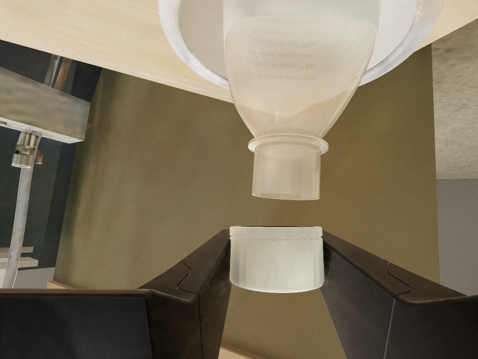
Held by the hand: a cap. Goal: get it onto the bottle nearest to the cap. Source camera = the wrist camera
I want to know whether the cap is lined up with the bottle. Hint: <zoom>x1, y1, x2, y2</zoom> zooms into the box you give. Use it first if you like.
<zoom>190, 170, 340, 320</zoom>
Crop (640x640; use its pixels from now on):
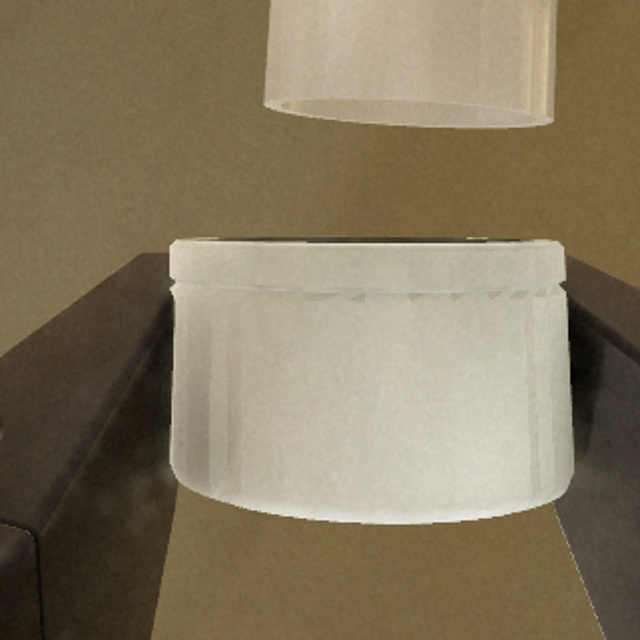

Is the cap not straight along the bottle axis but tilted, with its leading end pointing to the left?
yes

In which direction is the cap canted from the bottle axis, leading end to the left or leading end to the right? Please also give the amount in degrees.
left, 4°

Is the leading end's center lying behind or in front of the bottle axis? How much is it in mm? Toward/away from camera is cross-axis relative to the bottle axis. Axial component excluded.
in front, 2.5 mm
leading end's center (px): x=362, y=239
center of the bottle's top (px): x=405, y=114
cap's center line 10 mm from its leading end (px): x=364, y=362
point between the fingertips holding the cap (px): x=329, y=306
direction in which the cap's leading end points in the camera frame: [0.00, -0.99, 0.15]
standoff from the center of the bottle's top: 11.0 mm
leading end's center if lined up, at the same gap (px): x=399, y=242
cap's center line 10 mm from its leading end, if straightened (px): x=355, y=362
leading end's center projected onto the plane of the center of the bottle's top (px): x=369, y=109
